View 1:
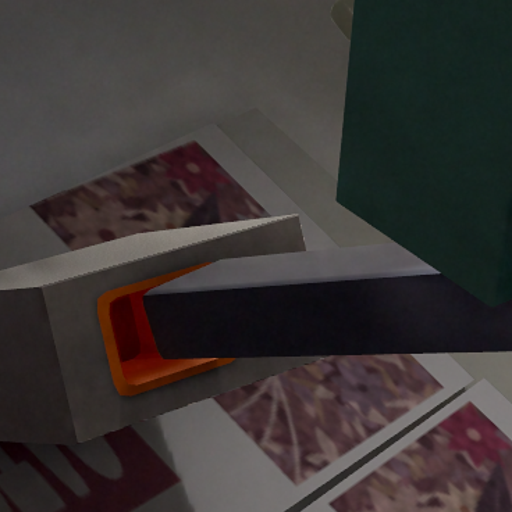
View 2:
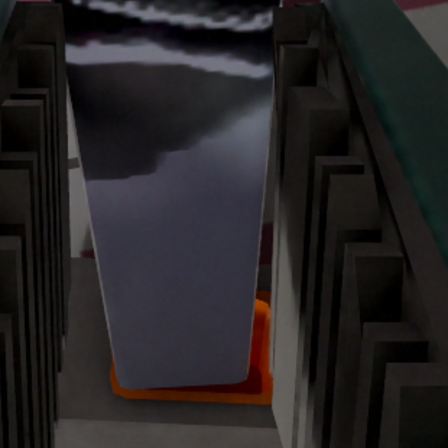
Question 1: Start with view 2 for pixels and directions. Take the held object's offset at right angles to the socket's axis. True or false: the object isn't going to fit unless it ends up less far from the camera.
False
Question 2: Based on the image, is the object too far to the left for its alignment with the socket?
Yes
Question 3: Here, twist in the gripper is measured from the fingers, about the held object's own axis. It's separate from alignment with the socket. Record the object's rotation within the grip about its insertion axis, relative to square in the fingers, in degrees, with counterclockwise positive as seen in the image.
+3°
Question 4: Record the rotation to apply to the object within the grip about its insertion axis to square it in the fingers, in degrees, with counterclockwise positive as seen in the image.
-3°
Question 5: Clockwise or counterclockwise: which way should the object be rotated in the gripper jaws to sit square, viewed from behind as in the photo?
Clockwise
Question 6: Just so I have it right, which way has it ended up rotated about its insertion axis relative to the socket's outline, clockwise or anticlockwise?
Anticlockwise
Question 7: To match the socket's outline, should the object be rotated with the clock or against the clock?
with
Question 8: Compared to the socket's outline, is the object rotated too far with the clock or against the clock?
against
